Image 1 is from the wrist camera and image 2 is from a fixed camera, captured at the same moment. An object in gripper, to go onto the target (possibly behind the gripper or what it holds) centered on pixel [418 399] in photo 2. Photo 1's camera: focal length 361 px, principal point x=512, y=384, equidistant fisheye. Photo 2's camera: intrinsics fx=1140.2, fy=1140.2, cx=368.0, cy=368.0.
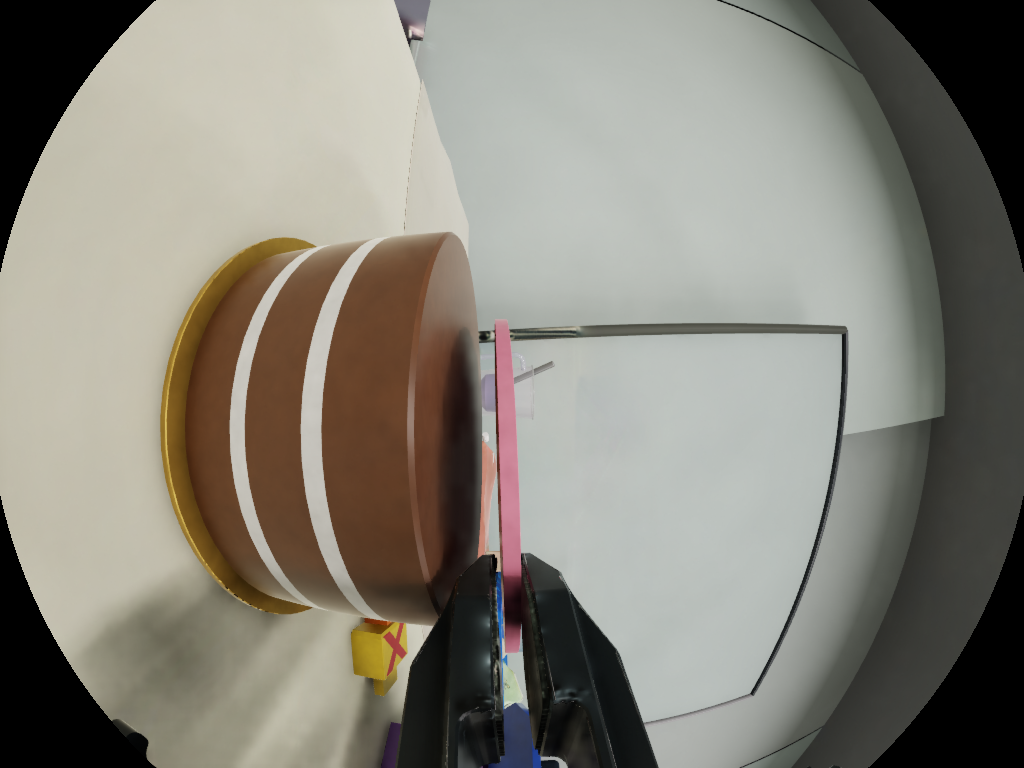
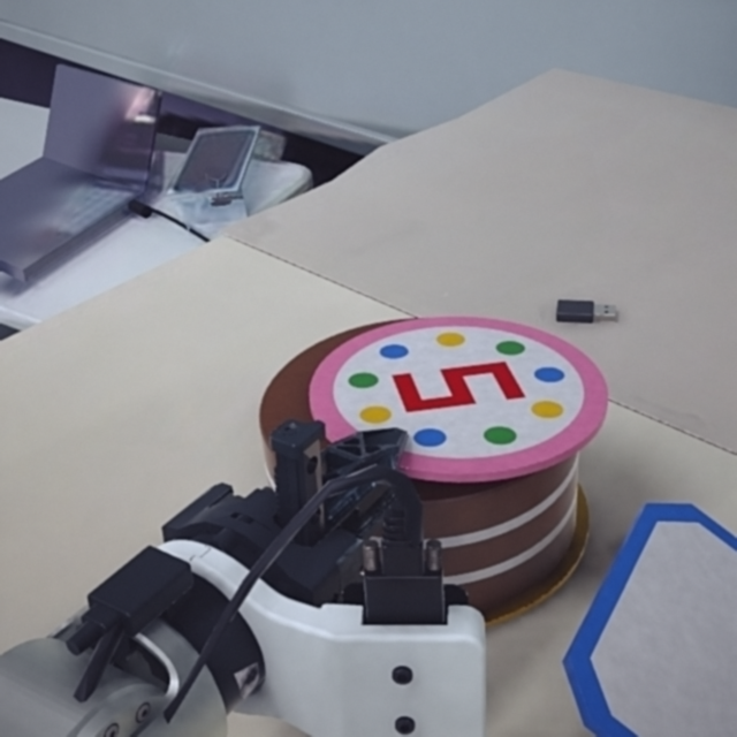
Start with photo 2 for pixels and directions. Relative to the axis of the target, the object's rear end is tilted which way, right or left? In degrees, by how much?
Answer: 2 degrees right
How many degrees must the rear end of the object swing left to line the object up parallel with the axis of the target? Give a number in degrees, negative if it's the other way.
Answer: +2
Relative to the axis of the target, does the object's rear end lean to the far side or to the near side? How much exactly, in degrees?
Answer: 3 degrees to the far side
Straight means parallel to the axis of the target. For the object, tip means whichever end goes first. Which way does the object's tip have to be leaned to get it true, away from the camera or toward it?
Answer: Away
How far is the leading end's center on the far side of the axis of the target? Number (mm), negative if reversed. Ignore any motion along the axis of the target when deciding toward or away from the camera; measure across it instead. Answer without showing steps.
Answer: -14.3
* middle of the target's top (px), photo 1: x=465, y=429
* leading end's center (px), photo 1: x=498, y=486
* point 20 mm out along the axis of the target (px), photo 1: x=519, y=429
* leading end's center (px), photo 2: x=457, y=394
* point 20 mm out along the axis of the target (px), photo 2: x=416, y=360
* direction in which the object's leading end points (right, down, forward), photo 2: [0.03, 0.86, 0.51]
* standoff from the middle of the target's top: 11.7 mm
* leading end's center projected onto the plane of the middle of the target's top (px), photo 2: x=458, y=416
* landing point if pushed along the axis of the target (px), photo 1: x=467, y=486
